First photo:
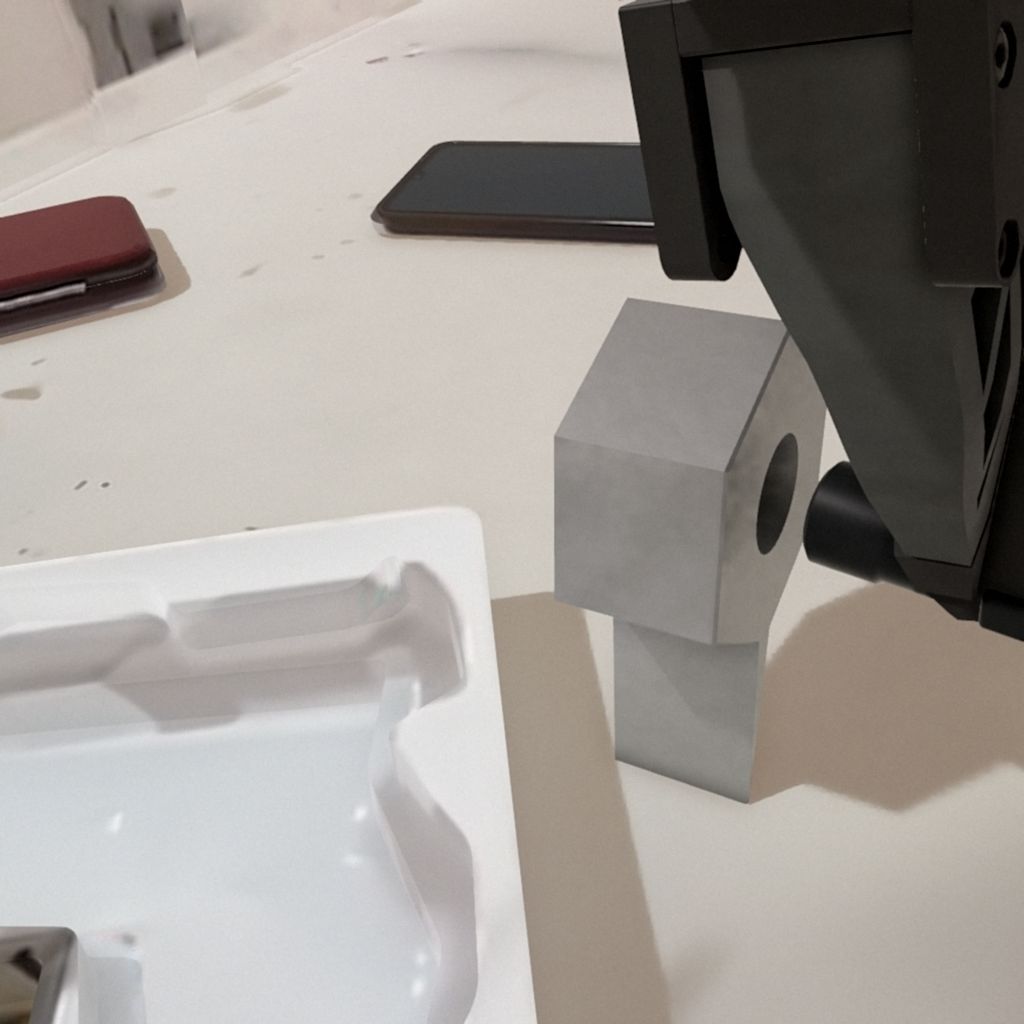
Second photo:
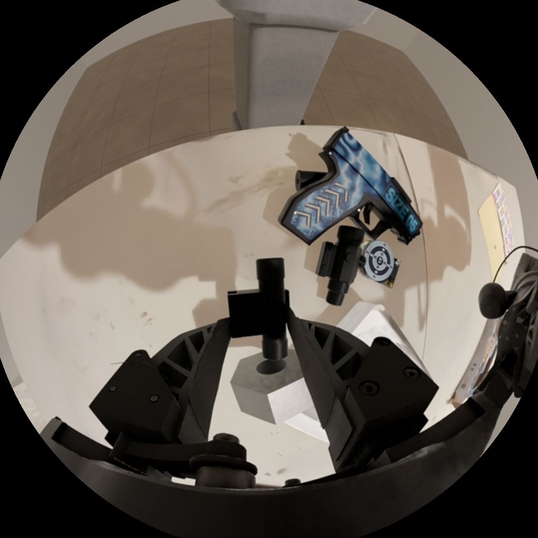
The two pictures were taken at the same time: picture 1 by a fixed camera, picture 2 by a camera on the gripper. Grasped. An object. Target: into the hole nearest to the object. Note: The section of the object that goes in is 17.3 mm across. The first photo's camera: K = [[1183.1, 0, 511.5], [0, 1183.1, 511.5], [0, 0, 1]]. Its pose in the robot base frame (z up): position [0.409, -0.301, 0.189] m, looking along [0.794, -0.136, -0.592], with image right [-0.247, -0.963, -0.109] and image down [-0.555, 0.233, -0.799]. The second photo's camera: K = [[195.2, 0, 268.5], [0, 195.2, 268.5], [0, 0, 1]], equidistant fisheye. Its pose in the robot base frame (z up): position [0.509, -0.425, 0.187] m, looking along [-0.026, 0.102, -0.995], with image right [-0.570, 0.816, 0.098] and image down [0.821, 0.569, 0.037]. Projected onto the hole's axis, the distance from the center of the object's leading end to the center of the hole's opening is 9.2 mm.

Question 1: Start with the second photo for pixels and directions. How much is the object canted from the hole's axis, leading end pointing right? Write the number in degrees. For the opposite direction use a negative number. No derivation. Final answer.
-7.9
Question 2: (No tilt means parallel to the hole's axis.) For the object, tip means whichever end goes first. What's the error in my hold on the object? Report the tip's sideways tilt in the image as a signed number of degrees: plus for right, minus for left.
-7.9°
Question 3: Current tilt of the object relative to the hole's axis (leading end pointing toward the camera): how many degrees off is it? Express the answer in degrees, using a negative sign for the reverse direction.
0.3
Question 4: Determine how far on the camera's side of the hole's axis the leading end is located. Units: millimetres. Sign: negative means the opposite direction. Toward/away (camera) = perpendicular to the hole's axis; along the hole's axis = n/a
2
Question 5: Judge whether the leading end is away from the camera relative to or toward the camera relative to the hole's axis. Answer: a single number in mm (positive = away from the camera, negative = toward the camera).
-2
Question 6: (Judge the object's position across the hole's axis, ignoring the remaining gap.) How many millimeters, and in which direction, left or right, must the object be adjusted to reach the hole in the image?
5 mm, left
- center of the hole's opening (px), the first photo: (777, 494)
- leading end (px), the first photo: (823, 510)
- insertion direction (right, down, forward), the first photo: [-0.87, -0.22, 0.45]
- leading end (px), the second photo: (275, 355)
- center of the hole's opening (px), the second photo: (271, 366)
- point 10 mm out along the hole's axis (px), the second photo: (268, 354)
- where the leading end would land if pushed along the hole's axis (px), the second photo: (277, 366)
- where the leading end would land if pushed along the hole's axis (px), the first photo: (769, 498)
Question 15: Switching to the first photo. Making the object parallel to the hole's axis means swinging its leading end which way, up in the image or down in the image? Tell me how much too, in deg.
4.9 degrees down
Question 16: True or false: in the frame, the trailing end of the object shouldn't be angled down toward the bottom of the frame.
True
